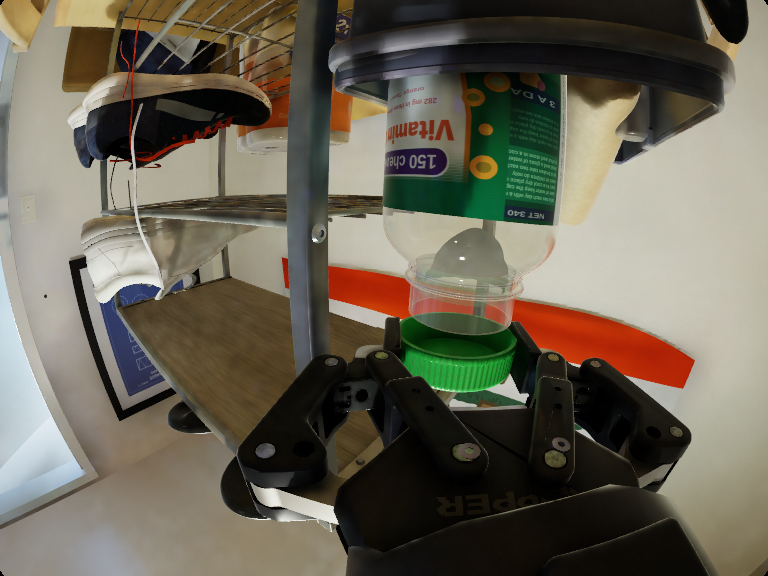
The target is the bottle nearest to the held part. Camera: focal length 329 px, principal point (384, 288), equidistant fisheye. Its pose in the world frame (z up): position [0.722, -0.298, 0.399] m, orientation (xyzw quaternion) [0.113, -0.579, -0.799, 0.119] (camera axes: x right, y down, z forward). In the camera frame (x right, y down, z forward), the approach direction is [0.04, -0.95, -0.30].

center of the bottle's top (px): (460, 313)
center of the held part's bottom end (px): (456, 331)
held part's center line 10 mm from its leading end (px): (454, 350)
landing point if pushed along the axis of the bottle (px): (458, 316)

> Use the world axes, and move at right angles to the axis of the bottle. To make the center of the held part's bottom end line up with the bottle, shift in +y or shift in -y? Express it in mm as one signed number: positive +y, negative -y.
2.8

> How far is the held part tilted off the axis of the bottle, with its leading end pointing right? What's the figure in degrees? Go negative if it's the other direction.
-1

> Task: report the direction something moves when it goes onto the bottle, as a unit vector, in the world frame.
[0.00, 0.00, -1.00]

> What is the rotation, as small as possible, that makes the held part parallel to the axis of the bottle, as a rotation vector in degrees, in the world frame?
[-3, 0, 0]

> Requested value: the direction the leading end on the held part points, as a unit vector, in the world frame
[-0.01, 0.06, -1.00]

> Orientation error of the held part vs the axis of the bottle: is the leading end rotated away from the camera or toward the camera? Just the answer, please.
away

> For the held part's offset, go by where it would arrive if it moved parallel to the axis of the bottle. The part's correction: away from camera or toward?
Away from the camera.

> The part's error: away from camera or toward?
Toward the camera.
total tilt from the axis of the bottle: 3 deg
